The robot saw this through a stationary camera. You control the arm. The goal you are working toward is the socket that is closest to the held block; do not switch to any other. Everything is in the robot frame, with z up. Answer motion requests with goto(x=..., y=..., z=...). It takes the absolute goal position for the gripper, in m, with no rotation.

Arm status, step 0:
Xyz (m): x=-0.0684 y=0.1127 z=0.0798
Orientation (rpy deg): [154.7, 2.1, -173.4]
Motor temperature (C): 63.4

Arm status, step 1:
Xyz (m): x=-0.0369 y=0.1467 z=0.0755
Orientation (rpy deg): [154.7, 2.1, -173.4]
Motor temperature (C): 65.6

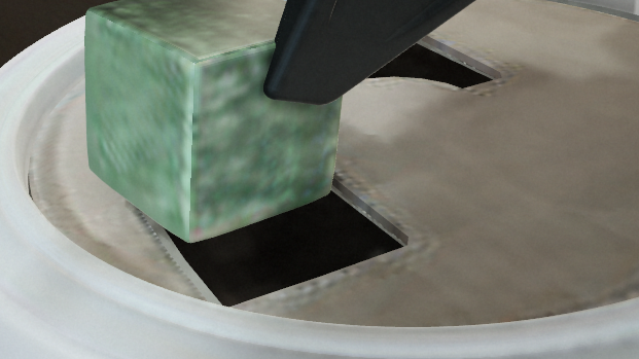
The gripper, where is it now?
x=-0.0369 y=0.1467 z=0.0755
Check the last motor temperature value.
65.6 C
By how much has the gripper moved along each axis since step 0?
x=0.0315 y=0.0340 z=-0.0043
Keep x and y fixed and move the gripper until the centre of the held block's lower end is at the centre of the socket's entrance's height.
goto(x=-0.0369, y=0.1467, z=0.0670)
